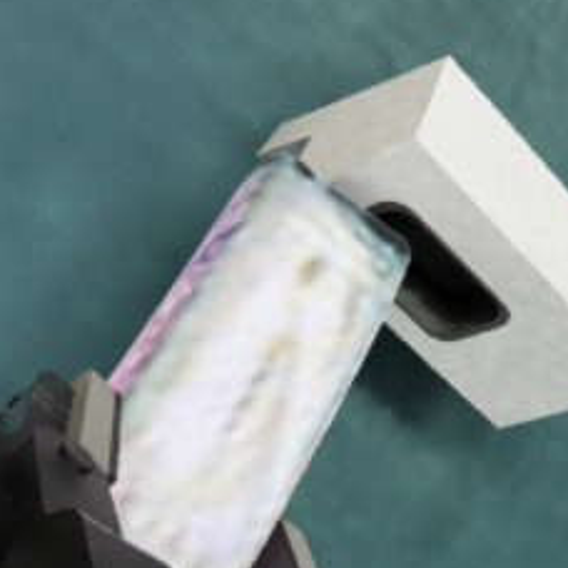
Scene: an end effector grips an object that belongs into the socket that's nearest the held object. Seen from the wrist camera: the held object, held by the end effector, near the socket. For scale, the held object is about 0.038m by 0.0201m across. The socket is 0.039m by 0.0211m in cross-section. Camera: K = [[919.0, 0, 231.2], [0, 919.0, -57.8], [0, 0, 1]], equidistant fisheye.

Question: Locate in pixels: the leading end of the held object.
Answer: (331, 209)
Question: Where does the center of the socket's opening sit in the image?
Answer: (420, 276)
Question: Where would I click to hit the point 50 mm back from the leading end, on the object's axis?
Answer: (227, 390)
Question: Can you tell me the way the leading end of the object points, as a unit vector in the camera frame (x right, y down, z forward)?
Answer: [0.44, -0.47, 0.76]
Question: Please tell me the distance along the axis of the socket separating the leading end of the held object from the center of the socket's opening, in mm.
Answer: 1.4 mm
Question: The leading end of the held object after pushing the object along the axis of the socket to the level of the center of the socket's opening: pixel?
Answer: (333, 205)
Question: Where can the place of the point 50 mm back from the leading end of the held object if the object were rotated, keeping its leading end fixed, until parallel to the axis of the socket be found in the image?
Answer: (237, 389)
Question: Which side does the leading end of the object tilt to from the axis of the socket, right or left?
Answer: right
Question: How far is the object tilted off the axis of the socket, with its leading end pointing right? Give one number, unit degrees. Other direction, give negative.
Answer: 1.9
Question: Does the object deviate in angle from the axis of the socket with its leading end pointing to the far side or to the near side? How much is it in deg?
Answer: near side, 2.1 deg
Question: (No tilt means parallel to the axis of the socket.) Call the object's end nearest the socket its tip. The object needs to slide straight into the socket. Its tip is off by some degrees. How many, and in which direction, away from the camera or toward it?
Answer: 2.1 degrees, toward the camera.
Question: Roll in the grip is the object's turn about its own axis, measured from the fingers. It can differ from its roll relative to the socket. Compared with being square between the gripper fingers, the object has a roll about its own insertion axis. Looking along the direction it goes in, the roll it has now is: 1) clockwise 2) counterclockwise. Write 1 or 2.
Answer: 2
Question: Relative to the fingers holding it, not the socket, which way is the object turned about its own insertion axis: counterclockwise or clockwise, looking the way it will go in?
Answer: Counterclockwise
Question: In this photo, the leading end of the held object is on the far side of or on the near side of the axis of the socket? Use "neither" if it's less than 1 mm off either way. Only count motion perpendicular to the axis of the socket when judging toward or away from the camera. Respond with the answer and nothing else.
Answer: near side
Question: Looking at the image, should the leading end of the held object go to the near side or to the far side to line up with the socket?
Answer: far side
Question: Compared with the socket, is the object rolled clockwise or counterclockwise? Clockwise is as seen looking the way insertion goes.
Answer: counterclockwise
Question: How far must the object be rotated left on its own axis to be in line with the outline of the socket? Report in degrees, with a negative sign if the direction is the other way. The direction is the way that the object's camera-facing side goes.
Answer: -13.0
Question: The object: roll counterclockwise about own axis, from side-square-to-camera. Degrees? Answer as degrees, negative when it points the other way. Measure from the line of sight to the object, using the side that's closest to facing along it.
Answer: -13.4
